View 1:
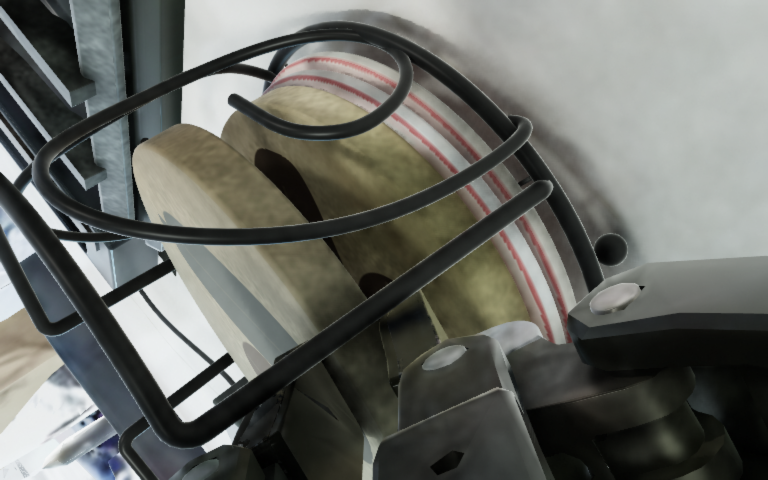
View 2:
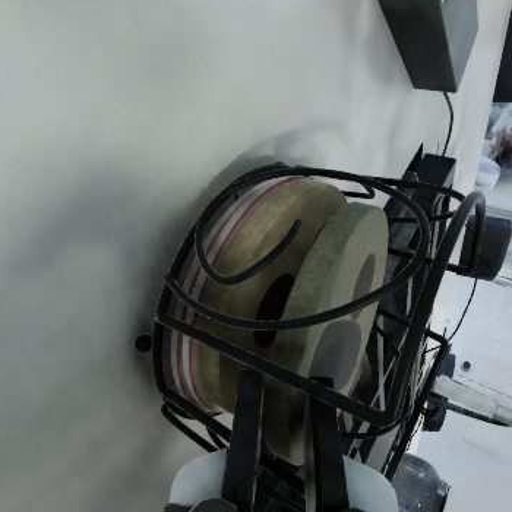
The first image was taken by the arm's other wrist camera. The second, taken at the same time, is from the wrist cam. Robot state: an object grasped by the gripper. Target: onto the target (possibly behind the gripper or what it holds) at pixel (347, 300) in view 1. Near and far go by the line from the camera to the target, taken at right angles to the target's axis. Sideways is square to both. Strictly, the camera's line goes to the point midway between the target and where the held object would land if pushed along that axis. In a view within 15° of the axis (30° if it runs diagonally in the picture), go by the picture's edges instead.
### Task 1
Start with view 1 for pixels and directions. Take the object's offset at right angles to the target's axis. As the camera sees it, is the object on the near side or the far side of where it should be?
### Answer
the near side
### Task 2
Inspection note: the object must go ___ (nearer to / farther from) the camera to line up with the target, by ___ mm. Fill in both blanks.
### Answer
Farther from, 3.5 mm
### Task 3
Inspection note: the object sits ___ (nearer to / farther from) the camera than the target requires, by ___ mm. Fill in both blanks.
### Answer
Nearer to, 3.5 mm
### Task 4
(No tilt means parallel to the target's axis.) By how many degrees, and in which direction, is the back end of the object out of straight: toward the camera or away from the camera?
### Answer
5°, away from the camera
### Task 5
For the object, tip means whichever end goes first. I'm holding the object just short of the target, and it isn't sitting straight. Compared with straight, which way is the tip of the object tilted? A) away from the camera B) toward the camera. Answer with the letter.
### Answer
B
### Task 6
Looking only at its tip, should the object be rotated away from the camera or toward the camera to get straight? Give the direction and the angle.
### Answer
Away from the camera, 5°
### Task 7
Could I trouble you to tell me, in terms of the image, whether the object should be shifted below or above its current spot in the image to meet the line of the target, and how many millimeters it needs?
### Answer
Below, 2.3 mm
